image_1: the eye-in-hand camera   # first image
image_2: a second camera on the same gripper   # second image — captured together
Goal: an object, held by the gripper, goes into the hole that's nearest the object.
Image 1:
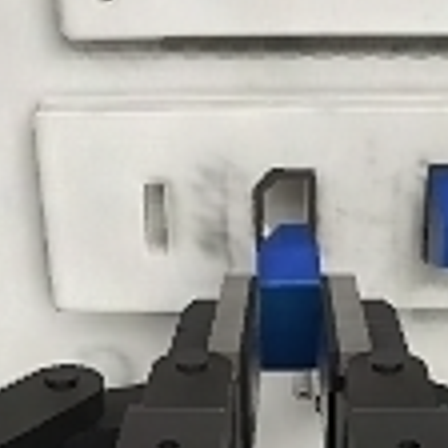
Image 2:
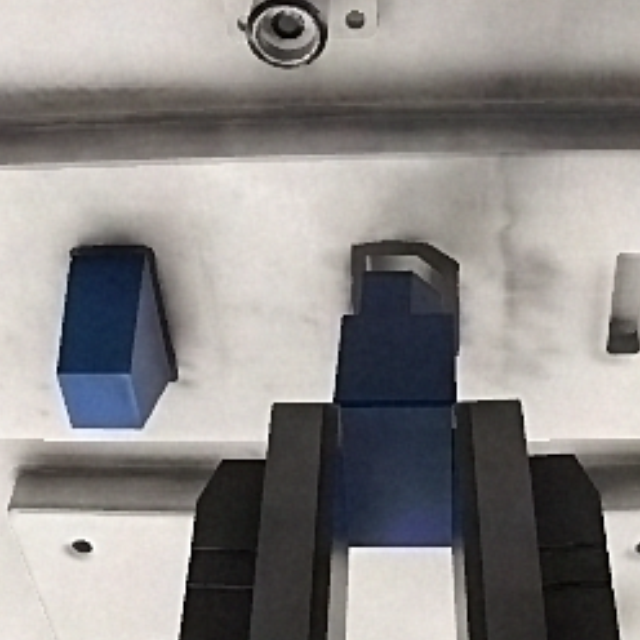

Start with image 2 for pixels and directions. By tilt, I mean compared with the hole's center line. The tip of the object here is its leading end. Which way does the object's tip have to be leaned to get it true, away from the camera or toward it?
Toward
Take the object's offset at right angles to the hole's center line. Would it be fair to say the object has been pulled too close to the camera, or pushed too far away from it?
pulled
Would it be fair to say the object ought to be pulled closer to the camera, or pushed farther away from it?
pushed
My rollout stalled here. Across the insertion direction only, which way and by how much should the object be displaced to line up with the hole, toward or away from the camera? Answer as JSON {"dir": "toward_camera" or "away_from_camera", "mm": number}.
{"dir": "away_from_camera", "mm": 5.4}
